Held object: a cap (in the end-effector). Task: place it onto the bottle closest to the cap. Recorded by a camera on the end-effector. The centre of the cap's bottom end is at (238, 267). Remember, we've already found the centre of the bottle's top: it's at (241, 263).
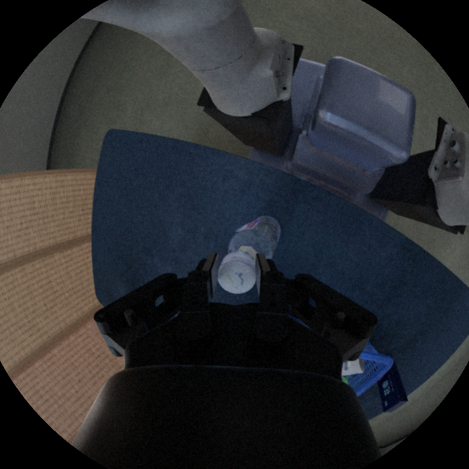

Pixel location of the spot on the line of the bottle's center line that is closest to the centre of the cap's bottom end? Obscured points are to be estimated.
(237, 268)

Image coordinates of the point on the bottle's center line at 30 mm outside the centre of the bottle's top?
(232, 275)

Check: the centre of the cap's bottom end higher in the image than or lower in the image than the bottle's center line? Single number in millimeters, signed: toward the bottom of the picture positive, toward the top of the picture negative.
-1.6

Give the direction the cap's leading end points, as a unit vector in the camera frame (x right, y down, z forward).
[0.11, -0.29, 0.95]

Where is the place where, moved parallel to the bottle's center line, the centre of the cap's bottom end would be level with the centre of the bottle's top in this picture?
(242, 261)

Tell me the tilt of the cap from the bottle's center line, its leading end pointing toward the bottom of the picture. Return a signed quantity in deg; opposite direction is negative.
-3

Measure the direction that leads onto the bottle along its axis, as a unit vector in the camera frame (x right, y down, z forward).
[0.31, -0.23, 0.92]
